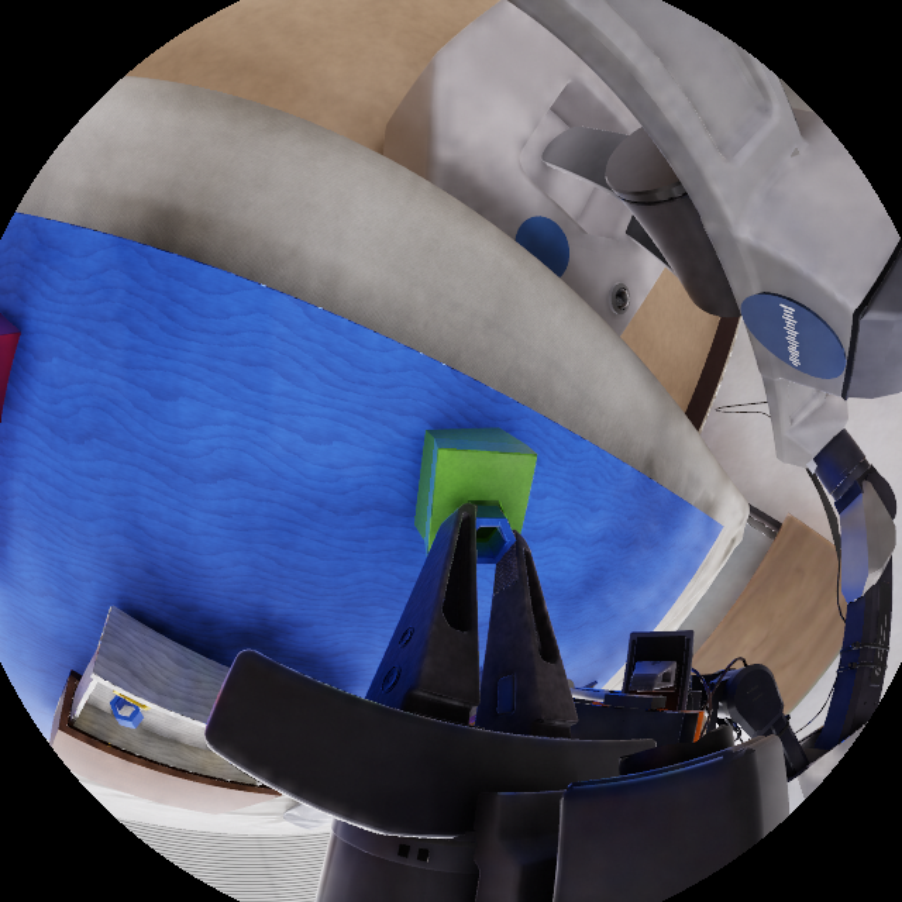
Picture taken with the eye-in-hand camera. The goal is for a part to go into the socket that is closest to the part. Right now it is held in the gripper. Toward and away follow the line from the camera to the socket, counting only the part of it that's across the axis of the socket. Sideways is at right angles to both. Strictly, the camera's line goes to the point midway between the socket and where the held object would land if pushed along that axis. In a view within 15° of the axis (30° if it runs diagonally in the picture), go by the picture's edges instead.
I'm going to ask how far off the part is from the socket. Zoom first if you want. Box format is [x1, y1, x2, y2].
[400, 460, 550, 610]
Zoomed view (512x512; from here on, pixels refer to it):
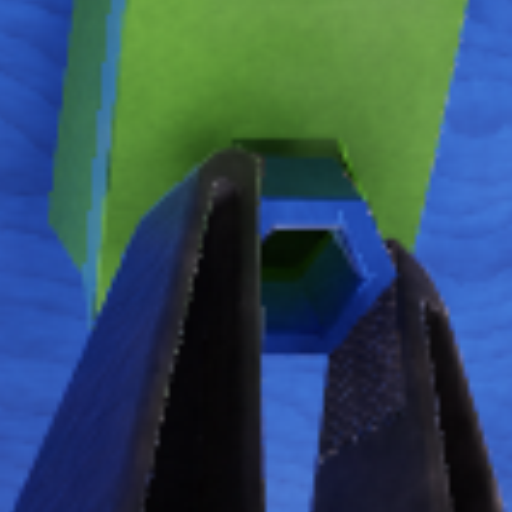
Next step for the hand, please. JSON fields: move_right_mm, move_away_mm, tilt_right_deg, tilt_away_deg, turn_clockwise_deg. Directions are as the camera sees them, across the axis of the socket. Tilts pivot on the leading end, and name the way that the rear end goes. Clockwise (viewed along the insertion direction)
{"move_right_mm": 0.7, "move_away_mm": -0.1, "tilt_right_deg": -2, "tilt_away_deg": 3, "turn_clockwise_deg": 0}
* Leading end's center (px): (275, 232)
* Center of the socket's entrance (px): (276, 221)
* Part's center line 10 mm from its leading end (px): (296, 272)
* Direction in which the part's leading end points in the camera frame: [-0.15, -0.24, 0.96]
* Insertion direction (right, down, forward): [-0.14, -0.31, 0.94]
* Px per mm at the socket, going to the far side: 7.0
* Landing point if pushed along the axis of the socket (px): (271, 223)
